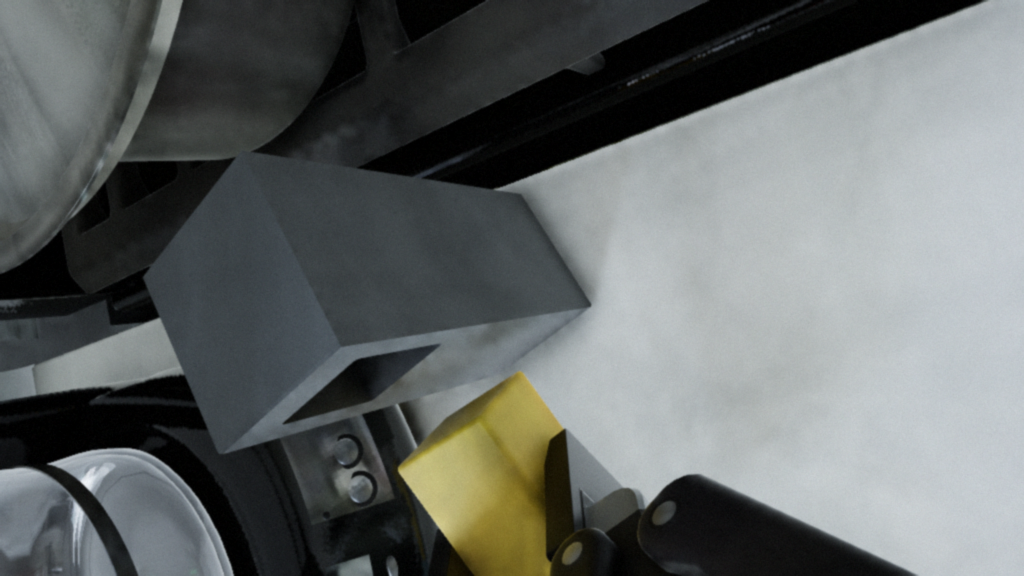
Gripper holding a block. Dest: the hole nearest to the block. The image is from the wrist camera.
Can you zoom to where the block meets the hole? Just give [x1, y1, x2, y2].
[210, 106, 680, 576]
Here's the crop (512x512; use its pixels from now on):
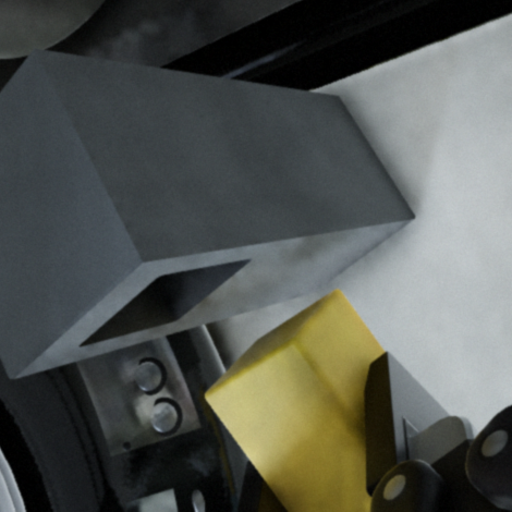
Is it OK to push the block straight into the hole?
Not yet. Tilt the block's rear end 8.1 degrees left and 14.5 degrees to the near side, pivoting on its leading end. Roll it 2.7 degrees counterclockwise, as seen from its rear end. Move the block 15.1 mm left and 10.0 mm to the near side. Then push it straight in.
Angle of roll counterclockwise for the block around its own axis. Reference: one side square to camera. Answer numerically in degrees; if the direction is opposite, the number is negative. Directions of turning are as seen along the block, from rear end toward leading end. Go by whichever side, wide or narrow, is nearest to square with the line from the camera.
34.5
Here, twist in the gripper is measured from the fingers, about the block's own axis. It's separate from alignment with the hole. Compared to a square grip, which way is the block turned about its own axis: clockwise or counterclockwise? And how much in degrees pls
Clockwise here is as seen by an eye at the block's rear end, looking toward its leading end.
Counterclockwise, 11.7 degrees
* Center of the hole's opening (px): (168, 301)
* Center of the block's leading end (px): (273, 338)
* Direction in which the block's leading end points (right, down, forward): [-0.59, -0.81, -0.01]
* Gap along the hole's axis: 15.4 mm
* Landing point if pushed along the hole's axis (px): (239, 276)
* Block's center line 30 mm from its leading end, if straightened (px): (344, 468)
